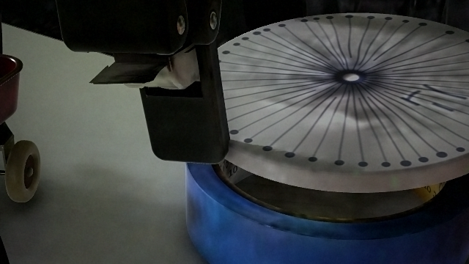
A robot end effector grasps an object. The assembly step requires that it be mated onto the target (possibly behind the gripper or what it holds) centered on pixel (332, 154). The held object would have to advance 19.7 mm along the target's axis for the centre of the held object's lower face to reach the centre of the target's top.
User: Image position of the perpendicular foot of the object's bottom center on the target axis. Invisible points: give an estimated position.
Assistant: (336, 99)

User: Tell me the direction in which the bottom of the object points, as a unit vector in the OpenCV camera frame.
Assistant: [0.06, 0.85, 0.52]

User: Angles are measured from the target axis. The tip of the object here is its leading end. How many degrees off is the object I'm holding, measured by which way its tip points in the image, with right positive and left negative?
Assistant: 3.9°

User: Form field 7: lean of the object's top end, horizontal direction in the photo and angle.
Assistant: Left, 3.9°

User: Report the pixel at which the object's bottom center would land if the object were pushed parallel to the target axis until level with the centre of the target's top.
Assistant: (349, 155)

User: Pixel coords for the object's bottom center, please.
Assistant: (354, 100)

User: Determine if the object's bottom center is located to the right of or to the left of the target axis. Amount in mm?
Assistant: 5.4 mm right

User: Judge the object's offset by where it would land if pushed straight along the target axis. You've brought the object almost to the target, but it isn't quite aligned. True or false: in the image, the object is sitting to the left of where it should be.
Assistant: False

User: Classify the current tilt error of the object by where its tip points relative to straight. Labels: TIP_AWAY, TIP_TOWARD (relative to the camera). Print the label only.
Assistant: TIP_AWAY

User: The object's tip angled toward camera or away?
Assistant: away

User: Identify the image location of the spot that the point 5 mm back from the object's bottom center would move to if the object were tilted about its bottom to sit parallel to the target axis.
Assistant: (355, 85)

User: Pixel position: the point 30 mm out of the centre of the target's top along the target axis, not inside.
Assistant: (339, 69)
